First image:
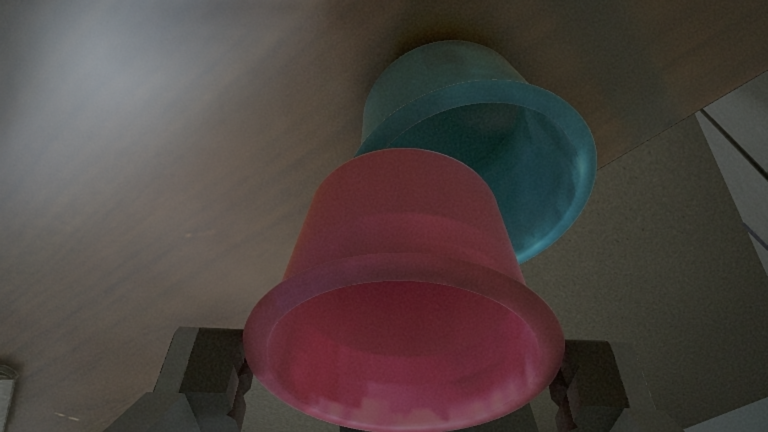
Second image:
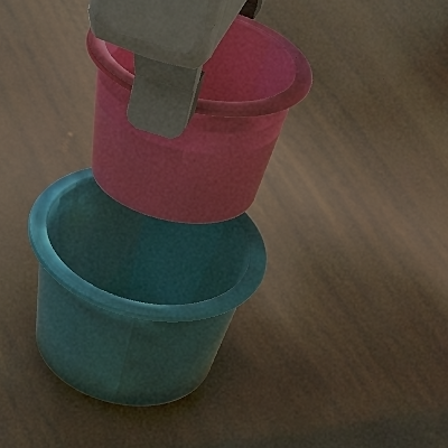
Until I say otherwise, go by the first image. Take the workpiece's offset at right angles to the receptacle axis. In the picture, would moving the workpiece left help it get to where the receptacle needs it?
No

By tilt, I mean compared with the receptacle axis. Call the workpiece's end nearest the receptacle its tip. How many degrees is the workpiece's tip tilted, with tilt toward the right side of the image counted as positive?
8.3°

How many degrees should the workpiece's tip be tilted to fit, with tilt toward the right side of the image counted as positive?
-8.3°

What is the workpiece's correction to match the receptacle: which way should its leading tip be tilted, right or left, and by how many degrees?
Left, 8.3 degrees

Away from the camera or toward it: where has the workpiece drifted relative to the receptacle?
Toward it

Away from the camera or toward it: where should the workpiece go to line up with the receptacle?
Away from it

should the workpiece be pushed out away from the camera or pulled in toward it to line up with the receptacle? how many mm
pushed out away from the camera, 6 mm
